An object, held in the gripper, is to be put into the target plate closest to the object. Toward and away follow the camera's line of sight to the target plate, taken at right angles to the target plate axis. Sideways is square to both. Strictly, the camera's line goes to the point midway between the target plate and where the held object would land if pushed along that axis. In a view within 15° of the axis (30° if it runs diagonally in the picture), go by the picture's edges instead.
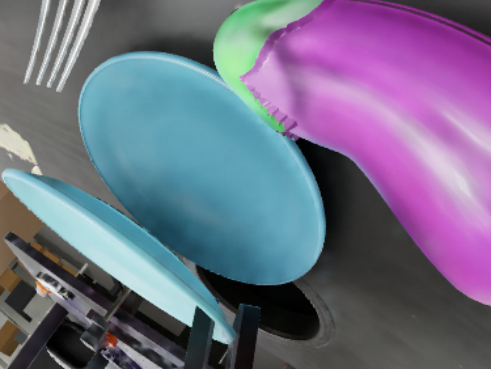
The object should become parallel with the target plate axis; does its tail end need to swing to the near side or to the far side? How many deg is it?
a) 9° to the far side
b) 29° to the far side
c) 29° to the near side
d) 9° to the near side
d

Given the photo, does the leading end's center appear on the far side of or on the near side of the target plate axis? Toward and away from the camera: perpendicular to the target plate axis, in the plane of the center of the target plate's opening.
far side

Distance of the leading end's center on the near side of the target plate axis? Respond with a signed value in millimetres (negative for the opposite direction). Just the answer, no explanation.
-15.6

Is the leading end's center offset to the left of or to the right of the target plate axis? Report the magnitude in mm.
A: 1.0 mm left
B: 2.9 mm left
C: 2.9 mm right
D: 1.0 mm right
A
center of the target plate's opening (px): (183, 186)
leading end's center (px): (132, 238)
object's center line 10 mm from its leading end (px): (115, 261)
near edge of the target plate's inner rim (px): (255, 114)
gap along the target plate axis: 20.1 mm
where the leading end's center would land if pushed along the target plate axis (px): (166, 200)
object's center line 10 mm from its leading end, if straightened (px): (114, 259)
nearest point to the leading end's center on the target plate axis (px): (145, 228)
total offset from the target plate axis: 15.6 mm
